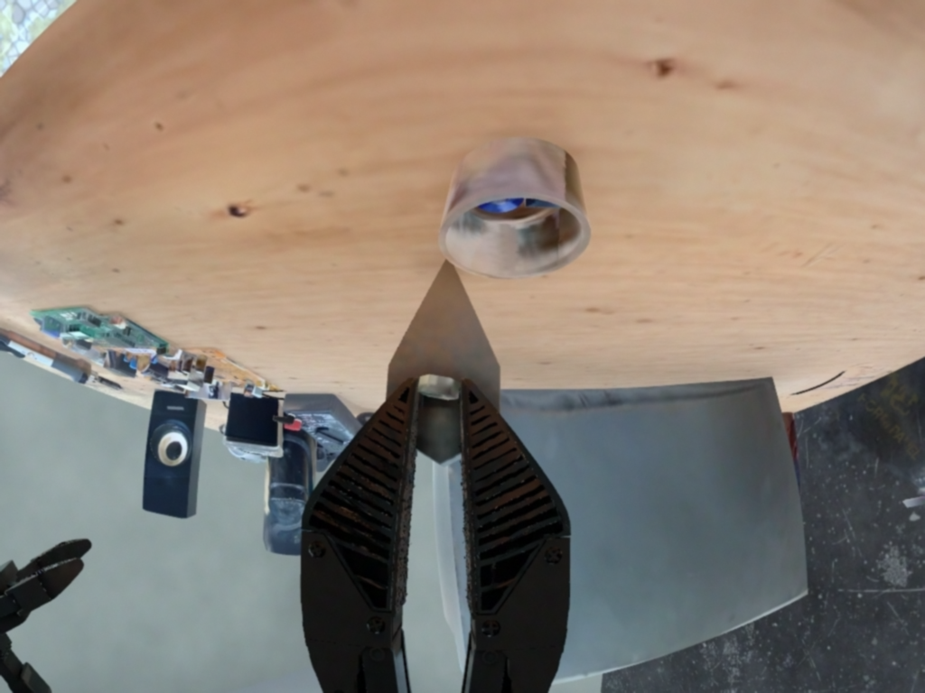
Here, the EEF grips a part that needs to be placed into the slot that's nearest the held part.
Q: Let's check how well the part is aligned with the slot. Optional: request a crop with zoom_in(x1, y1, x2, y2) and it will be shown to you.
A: zoom_in(390, 330, 490, 430)
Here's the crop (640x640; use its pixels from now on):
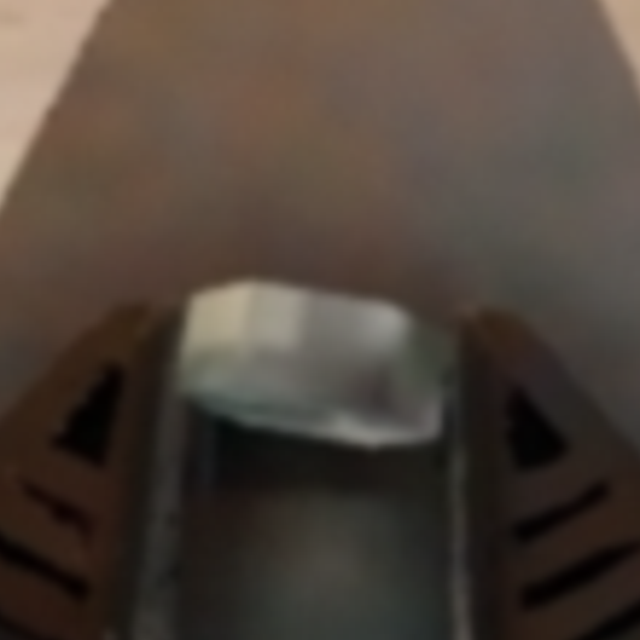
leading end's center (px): [316, 387]
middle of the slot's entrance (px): [335, 431]
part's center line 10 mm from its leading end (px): [312, 349]
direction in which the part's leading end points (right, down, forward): [-0.03, 0.29, 0.96]
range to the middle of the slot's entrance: 14.2 cm
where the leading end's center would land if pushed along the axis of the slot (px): [330, 424]
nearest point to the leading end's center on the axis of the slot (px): [322, 393]

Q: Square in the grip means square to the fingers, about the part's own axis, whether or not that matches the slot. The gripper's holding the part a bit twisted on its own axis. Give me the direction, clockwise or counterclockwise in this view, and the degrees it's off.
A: Clockwise, 9°

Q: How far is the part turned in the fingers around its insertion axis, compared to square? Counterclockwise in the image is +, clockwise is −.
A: -9°

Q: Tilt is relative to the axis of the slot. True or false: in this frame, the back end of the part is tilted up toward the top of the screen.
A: False

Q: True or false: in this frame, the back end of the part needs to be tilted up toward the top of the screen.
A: True

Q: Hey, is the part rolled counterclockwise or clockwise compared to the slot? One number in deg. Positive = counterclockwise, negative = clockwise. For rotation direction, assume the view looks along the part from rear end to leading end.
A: -8

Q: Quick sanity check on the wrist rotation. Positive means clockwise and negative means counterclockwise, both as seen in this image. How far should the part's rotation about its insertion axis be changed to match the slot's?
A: -8°
